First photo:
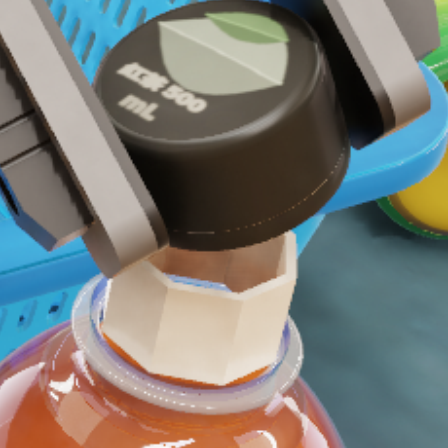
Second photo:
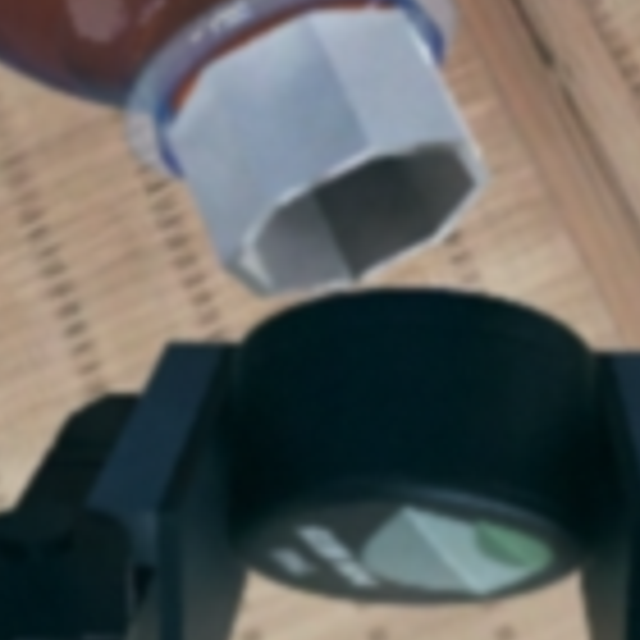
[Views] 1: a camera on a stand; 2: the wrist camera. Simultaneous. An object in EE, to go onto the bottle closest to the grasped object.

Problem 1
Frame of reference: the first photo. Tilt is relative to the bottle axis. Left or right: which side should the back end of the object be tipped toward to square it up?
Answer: Right
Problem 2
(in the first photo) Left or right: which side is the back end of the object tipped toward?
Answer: Left
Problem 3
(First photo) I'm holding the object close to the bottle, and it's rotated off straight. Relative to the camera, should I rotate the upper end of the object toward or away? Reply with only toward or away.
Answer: away
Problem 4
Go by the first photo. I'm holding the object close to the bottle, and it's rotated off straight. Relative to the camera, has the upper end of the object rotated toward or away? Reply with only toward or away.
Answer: toward
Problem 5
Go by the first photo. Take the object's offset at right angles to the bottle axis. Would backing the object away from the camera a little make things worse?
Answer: No
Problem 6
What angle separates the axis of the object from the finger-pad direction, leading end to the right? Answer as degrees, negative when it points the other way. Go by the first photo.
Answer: 0
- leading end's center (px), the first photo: [232, 168]
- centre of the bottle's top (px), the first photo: [209, 241]
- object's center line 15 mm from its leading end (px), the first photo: [207, 80]
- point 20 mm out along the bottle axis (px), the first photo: [238, 115]
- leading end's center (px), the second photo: [415, 364]
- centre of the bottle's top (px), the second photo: [361, 222]
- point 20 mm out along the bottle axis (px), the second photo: [453, 423]
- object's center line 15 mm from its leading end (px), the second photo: [411, 533]
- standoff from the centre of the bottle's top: 13.3 mm
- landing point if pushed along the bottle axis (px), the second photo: [356, 235]
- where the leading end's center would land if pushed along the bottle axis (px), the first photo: [213, 251]
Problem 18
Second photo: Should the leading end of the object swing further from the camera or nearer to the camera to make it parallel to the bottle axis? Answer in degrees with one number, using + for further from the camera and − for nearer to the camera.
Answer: -7
